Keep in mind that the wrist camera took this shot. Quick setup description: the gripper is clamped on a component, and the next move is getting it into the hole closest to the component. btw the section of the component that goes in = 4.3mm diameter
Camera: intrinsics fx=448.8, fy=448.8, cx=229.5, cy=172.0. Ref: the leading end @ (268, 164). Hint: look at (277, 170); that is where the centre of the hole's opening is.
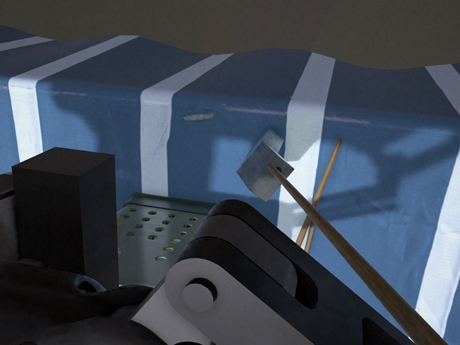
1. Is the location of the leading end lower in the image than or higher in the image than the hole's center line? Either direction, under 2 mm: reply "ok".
higher
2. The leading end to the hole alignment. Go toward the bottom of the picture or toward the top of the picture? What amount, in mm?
down, 6.2 mm
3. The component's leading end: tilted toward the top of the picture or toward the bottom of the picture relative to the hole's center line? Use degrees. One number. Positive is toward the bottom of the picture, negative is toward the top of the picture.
0
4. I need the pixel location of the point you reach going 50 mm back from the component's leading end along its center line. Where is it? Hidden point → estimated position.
(293, 191)
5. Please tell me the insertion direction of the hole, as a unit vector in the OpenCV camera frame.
[-0.22, -0.34, 0.92]
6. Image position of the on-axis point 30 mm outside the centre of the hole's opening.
(292, 186)
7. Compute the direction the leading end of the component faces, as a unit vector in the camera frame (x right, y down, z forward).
[-0.22, -0.34, 0.91]
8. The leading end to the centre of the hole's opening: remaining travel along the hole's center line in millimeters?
1.5 mm
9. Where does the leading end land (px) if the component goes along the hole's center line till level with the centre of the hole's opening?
(267, 163)
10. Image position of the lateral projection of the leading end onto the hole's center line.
(278, 171)
